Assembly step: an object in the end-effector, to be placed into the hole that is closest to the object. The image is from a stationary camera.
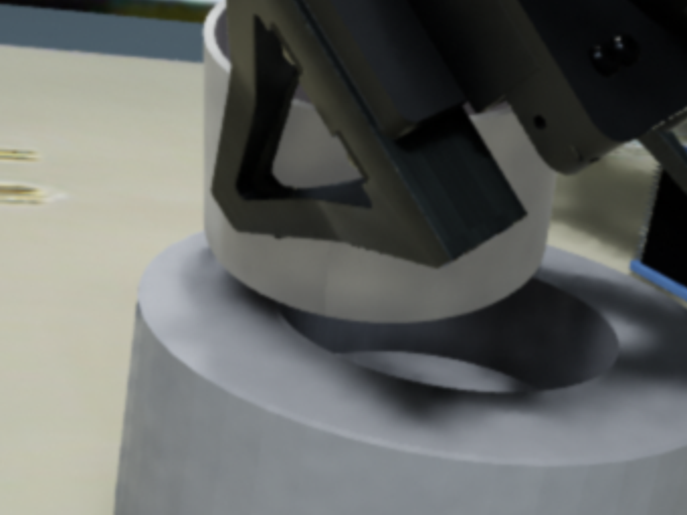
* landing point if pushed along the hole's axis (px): (368, 281)
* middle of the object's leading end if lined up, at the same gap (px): (460, 253)

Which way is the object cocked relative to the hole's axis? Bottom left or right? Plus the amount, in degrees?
right, 4°

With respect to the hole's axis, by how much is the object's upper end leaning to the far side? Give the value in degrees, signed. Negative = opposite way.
-14
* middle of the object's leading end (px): (378, 222)
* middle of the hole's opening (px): (449, 313)

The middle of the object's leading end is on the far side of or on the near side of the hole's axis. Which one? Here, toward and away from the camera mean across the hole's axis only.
far side

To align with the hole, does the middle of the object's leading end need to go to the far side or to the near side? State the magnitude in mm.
near side, 12.0 mm
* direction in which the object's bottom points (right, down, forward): [-0.13, 0.85, 0.51]
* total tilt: 14°
